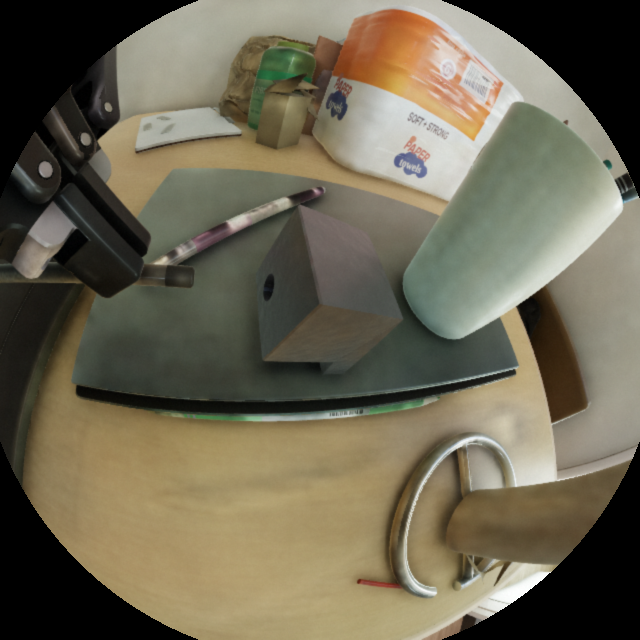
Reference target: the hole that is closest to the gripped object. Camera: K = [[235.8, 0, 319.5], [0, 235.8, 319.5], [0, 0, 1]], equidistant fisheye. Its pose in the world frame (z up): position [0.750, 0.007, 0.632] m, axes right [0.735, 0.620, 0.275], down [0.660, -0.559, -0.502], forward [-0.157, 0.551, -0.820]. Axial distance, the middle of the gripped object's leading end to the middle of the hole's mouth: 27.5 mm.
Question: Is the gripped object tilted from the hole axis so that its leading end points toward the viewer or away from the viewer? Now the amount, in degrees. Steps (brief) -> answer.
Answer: Leading end at [194, 277]
50 mm back along its center line: [75, 272]
If it were straight, that would be at [71, 261]
The difference has a component of 4.7 px away from the viewer
At about 1.06 px/mm, that's 4.7 / 1.06 = 4.4 mm
Its back end leans asin(4.4 / 50) = 5° that way, so its leading end points toward the viewer
Answer: toward, 5°
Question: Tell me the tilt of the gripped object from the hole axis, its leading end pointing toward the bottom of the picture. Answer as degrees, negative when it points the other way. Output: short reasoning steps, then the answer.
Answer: Leading end at [194, 277]
50 mm back along its center line: [75, 272]
If it were straight, that would be at [71, 261]
The difference has a component of 11.3 px toward the bottom of the picture
At about 2.82 px/mm, that's 11.3 / 2.82 = 4.0 mm
Its back end leans asin(4.0 / 50) = 5° that way, so its leading end points toward the top of the picture
Answer: -5
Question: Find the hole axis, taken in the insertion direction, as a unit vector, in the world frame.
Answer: [0.59, 0.76, -0.28]
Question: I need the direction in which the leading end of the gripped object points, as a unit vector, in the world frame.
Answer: [0.60, 0.78, -0.17]
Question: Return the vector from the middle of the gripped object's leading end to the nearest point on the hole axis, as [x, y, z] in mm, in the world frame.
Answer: [2.7, -0.5, 4.1]
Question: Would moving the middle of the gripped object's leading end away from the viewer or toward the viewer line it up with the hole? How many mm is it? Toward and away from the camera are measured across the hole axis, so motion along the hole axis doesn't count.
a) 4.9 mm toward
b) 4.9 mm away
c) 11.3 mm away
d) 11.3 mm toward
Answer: a
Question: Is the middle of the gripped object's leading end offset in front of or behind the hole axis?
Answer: behind
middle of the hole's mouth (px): [268, 287]
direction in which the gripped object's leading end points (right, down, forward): [0.88, 0.04, 0.47]
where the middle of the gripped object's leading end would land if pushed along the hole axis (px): [263, 288]
